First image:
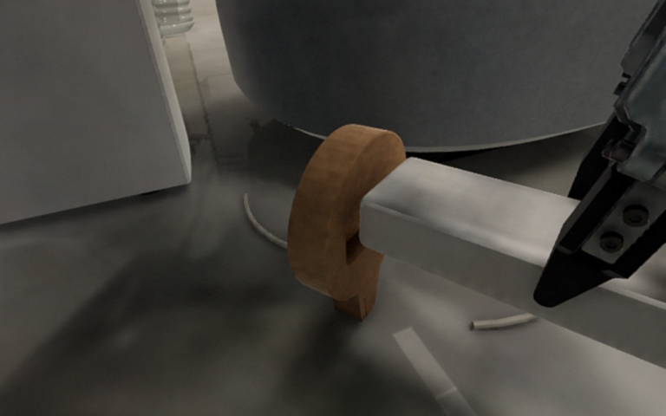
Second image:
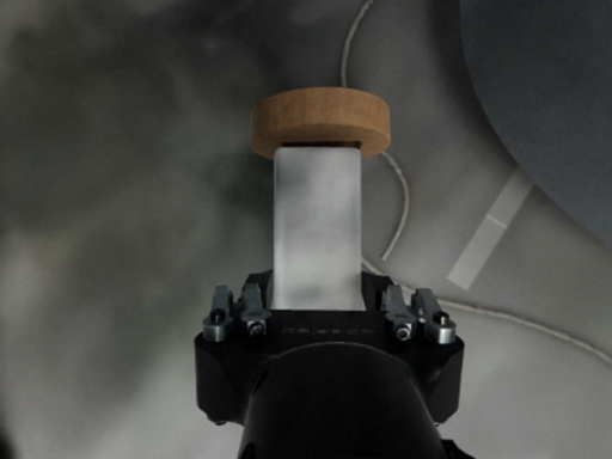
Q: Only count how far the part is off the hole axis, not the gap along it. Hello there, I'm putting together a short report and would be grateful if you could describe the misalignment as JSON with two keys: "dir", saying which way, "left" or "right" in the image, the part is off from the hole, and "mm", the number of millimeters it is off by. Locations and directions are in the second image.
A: {"dir": "left", "mm": 2.1}

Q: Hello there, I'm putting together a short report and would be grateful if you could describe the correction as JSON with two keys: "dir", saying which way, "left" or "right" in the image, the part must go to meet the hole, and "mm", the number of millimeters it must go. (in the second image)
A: {"dir": "right", "mm": 2.1}

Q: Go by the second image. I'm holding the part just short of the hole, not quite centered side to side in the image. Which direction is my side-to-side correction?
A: Rightward.

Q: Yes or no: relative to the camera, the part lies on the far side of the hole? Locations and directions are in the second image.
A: No

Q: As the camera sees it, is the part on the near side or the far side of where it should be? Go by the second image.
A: the near side
